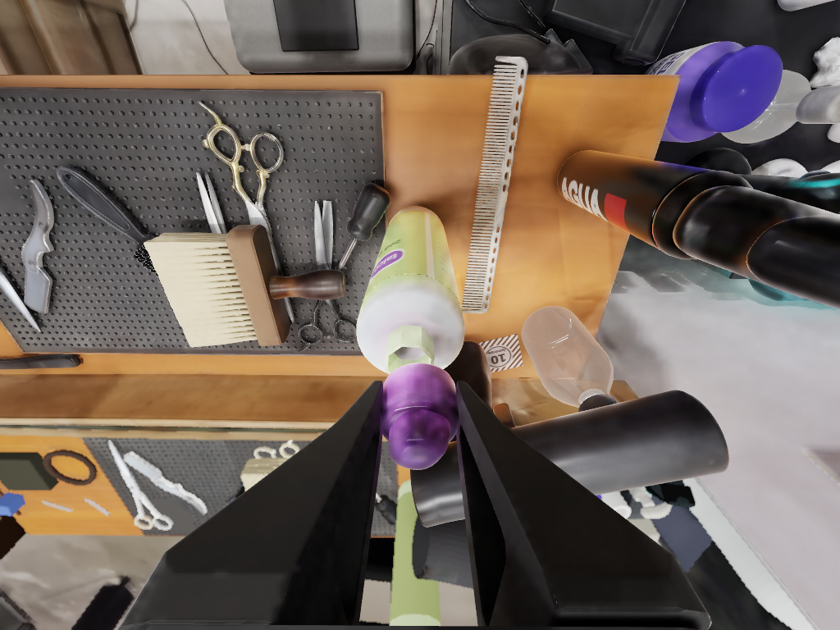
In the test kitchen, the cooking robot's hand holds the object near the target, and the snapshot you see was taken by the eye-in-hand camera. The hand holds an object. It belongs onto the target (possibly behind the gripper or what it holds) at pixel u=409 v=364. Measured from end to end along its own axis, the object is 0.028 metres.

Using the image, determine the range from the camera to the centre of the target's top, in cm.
14.2 cm

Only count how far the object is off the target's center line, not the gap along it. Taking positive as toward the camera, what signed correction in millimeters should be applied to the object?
-1.9 mm

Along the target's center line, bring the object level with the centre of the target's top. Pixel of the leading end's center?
[419, 361]

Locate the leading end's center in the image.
[419, 388]

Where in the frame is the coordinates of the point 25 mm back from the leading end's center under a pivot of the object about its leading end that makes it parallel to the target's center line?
[418, 444]

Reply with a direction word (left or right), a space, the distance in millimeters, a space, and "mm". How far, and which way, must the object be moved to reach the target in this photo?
left 4.3 mm

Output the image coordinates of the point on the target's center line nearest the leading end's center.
[407, 392]

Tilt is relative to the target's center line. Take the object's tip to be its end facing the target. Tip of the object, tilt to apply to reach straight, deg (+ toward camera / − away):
-3°

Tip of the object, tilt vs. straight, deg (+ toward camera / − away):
3°

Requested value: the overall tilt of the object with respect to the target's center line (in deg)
4°
